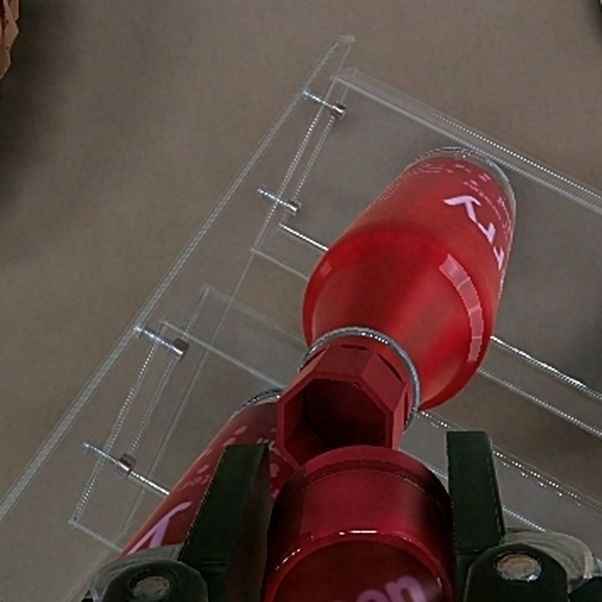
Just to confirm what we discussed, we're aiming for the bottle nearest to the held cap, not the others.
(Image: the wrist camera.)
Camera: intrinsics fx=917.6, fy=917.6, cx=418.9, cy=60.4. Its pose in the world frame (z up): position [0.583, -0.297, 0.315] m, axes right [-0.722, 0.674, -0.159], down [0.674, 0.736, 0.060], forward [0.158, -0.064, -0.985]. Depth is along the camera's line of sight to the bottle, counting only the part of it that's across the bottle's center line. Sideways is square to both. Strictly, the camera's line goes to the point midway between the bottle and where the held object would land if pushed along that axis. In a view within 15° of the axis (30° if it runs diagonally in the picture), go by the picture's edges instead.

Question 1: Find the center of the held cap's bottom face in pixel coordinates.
(363, 527)
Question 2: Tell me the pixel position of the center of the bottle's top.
(334, 430)
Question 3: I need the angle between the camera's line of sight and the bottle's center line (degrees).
29
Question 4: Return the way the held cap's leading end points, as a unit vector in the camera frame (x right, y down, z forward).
[-0.03, -0.21, 0.98]
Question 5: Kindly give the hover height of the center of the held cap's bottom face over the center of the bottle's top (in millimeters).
26.5
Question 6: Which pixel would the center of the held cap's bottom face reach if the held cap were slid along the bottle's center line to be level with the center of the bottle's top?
(394, 447)
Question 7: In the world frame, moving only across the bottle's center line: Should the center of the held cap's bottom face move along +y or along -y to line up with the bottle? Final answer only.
-y
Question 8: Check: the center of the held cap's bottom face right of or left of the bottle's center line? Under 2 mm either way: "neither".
right
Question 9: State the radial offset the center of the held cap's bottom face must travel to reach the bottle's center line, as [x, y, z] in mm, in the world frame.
[6.8, -9.6, 0.0]
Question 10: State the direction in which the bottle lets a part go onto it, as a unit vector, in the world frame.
[0.00, 0.00, -1.00]
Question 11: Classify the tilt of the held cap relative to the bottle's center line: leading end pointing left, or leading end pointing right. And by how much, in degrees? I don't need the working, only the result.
13 deg left
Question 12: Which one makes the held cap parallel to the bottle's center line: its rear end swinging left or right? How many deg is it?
13 deg left
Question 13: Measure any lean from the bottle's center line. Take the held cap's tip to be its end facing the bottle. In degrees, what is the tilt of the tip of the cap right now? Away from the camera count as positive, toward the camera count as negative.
-3°
